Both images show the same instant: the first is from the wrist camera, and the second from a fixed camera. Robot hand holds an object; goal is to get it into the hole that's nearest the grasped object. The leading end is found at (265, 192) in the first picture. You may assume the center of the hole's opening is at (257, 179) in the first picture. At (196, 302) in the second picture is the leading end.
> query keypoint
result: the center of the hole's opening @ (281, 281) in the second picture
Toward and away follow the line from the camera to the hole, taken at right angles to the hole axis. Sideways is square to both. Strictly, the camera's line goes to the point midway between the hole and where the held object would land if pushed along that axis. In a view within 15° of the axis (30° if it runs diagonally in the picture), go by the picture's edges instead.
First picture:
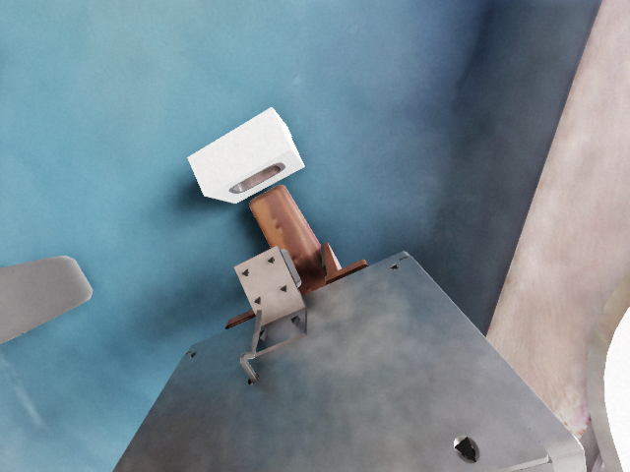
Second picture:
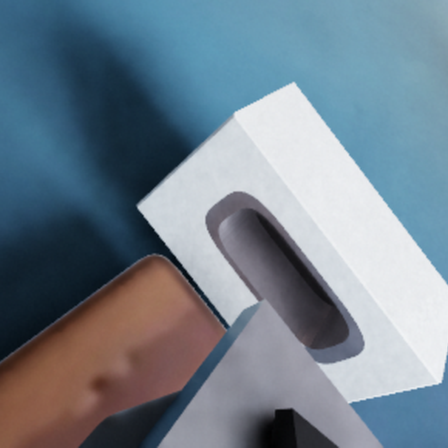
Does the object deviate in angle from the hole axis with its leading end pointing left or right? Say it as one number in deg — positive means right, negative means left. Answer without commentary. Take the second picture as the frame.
2
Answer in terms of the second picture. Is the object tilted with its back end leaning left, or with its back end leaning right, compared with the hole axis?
left
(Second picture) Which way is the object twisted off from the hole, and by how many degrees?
Clockwise, 2°
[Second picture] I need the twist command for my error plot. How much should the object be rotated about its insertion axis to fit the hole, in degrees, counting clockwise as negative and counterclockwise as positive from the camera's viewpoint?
2°
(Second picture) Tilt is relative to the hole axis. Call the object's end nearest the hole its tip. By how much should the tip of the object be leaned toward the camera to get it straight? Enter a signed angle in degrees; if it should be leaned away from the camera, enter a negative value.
-12°
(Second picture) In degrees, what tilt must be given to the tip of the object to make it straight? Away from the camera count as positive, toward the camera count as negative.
+12°
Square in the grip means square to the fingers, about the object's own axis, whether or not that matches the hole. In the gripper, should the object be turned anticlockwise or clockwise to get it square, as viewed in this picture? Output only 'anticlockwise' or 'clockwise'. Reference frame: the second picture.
anticlockwise
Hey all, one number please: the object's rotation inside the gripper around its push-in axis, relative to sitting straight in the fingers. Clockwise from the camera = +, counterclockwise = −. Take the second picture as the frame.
2°
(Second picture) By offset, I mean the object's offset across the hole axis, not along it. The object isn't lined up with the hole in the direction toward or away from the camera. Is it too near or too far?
Too far
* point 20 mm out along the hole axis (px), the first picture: (268, 202)
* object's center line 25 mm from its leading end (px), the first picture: (279, 217)
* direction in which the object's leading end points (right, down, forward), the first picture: [-0.47, -0.87, -0.15]
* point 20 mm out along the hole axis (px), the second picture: (238, 338)
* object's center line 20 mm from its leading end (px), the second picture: (139, 360)
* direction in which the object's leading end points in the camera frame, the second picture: [0.59, -0.51, 0.62]
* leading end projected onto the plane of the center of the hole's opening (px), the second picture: (203, 295)
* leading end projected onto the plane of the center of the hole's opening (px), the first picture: (263, 189)
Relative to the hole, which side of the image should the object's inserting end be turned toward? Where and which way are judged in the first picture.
Right
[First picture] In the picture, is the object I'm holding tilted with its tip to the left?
Yes
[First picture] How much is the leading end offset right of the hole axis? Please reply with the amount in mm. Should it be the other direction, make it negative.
1.4
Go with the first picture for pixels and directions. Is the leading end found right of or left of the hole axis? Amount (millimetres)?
right, 1.4 mm
